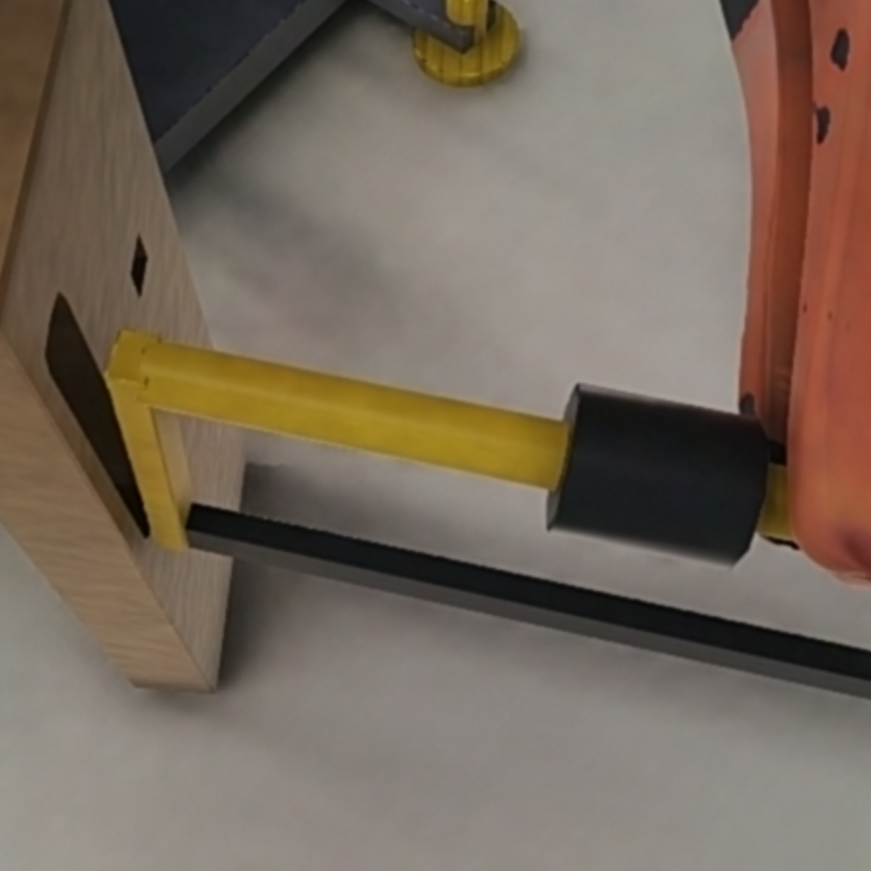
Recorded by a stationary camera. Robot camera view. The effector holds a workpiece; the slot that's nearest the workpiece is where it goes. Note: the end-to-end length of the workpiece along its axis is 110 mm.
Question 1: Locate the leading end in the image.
(140, 454)
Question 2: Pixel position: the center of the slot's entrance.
(109, 434)
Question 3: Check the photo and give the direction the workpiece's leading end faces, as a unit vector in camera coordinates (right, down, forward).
[-0.97, -0.20, 0.13]
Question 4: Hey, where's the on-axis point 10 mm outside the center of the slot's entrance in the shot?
(190, 439)
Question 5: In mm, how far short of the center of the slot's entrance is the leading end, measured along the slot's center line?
4.1 mm
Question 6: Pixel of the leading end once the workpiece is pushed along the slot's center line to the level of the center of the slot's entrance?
(107, 452)
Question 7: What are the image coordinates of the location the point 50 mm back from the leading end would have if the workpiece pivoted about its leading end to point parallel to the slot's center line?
(567, 482)
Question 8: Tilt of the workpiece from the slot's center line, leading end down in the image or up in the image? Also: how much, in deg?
up, 8 deg
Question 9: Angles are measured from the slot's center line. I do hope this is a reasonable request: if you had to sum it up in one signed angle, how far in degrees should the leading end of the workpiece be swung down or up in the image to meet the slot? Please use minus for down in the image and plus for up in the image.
-8°
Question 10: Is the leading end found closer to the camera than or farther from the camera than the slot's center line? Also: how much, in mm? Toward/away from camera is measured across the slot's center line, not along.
closer, 0.2 mm
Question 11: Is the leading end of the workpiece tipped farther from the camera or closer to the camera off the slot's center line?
closer
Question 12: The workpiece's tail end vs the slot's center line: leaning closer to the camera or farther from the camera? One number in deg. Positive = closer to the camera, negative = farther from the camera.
-2
